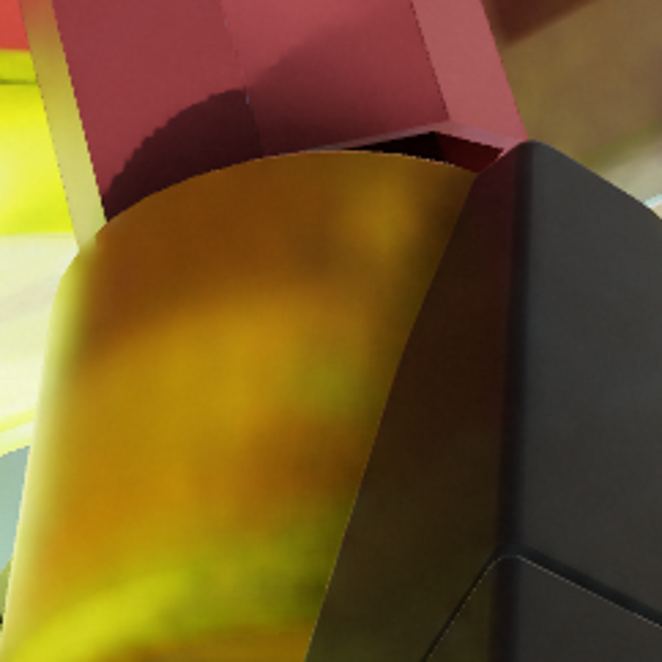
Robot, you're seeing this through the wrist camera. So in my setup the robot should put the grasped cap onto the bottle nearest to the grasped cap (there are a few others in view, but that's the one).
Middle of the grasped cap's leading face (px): [345, 319]
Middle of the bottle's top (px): [306, 212]
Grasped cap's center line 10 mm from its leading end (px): [343, 469]
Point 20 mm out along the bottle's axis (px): [399, 534]
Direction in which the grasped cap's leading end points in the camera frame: [0.03, -0.70, 0.71]
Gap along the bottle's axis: 7.7 mm
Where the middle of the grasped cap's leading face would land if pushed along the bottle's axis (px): [309, 196]

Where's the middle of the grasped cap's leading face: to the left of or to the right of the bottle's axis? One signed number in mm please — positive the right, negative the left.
+0.5

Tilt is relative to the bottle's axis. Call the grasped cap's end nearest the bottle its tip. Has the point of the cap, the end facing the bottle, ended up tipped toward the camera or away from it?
Away from it

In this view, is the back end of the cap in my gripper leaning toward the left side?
Yes

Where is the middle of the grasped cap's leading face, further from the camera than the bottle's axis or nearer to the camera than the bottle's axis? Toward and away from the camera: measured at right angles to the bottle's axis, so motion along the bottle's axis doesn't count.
Nearer
